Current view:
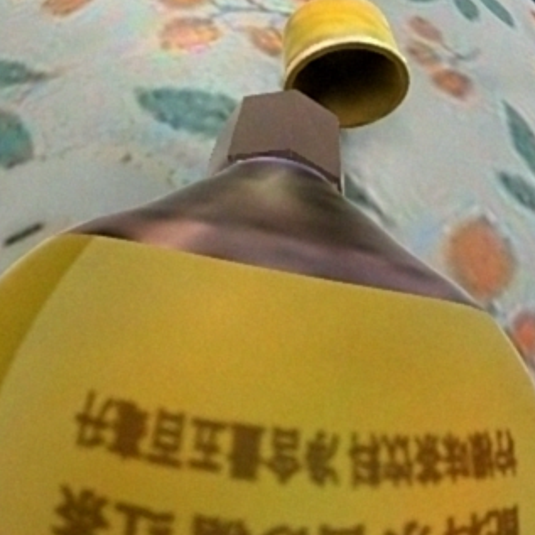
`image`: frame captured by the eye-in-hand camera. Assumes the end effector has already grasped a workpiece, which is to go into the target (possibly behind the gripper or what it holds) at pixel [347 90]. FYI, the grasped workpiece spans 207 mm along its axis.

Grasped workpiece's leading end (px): (281, 142)
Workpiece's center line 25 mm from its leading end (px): (269, 233)
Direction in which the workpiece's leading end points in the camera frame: [0.12, -0.75, 0.65]
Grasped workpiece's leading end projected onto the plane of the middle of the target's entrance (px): (278, 83)

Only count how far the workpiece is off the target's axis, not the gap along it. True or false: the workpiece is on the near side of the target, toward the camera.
True

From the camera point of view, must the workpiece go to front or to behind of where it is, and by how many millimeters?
To behind, 5.8 mm

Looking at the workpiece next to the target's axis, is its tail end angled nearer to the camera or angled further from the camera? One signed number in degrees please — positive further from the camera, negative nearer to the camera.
-18

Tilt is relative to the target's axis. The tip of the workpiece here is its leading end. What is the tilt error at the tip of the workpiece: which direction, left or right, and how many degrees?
Right, 5°

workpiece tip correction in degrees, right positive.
-5
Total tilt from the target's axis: 18°
